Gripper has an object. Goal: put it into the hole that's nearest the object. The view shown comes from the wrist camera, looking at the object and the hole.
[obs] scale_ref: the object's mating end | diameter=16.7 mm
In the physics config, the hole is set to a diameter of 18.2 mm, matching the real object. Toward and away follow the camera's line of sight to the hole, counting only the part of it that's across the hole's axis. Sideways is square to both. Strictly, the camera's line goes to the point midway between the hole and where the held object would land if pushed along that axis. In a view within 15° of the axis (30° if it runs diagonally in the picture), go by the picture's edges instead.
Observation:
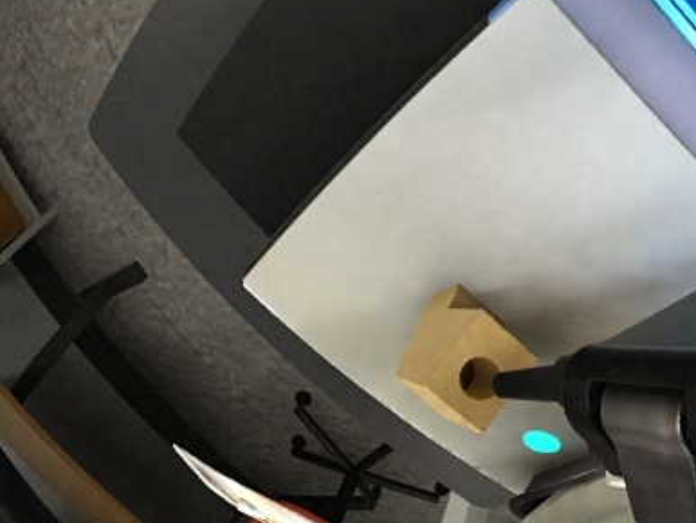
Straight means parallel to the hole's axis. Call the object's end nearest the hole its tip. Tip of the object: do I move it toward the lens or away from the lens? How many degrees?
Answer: Away from the lens, 23°

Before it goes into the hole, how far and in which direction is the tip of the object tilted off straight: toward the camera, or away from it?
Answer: 23° toward the camera

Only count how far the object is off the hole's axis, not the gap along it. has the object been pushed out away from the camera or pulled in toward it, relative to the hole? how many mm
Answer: pulled in toward the camera, 3.9 mm

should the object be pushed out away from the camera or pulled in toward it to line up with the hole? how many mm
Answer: pushed out away from the camera, 3.9 mm

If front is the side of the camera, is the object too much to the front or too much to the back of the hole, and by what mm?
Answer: Too much to the front, 3.9 mm.

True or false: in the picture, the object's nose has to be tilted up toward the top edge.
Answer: True
